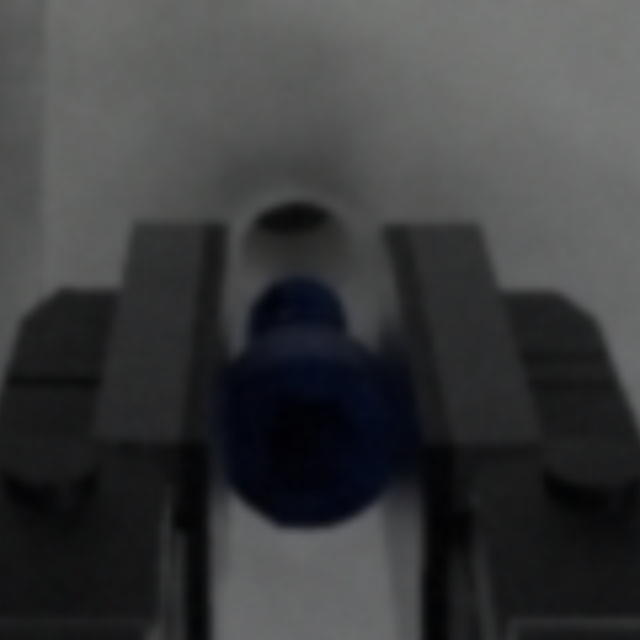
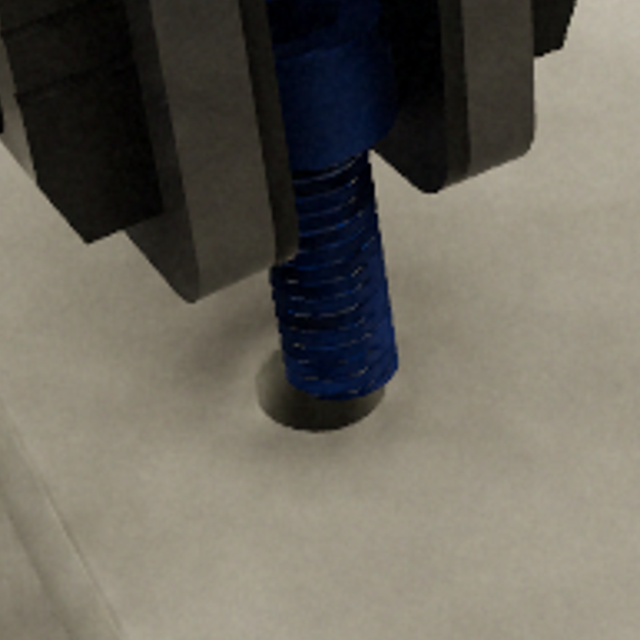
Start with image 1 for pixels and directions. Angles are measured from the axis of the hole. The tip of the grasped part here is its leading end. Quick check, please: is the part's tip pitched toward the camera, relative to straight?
No

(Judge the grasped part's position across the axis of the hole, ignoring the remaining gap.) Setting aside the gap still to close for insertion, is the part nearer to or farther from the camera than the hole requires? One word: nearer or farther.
farther

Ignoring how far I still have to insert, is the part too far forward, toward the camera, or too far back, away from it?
It's too far back.

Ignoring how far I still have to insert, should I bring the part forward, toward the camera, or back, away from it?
I should bring it forward.
